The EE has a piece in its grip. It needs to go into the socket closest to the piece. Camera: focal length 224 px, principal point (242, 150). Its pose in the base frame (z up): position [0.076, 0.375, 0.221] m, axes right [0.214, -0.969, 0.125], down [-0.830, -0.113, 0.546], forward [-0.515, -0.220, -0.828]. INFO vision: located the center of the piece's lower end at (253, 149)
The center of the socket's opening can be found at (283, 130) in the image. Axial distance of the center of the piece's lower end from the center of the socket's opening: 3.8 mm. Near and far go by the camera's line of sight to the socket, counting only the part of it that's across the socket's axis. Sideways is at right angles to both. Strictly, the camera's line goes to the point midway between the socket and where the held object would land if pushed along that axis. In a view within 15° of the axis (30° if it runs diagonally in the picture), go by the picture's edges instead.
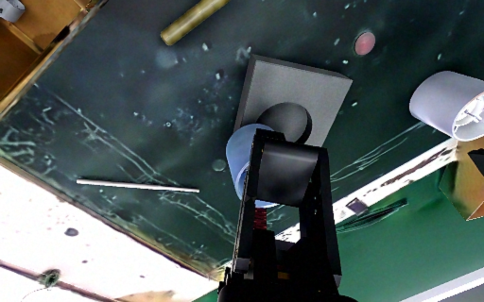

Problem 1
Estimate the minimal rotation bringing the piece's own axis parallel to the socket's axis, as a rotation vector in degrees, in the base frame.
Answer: [-4, -4, 0]
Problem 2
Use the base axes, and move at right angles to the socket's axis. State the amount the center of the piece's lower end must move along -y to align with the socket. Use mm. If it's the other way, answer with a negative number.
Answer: +26
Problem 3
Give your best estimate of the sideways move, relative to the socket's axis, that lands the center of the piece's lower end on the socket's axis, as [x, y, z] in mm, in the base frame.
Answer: [22.9, -26.3, 0.0]
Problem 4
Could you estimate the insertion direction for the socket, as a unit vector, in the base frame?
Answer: [0.00, 0.00, -1.00]
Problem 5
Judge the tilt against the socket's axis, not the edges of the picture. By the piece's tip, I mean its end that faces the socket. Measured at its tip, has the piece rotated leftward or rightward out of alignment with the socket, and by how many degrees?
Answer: Leftward, 6°
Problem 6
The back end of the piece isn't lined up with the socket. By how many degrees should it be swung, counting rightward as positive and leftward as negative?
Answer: -6°
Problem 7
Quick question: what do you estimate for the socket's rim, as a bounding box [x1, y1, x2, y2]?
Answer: [253, 102, 312, 155]
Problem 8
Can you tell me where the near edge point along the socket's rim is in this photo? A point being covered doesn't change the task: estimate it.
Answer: (273, 105)
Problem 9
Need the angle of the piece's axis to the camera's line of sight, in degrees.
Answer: 33
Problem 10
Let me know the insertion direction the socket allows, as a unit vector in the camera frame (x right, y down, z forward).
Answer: [-0.12, -0.55, 0.83]
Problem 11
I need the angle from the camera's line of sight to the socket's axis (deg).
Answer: 33
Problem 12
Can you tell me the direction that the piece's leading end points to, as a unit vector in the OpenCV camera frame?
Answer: [-0.21, -0.49, 0.85]
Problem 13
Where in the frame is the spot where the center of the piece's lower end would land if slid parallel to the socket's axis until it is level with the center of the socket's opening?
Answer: (252, 147)
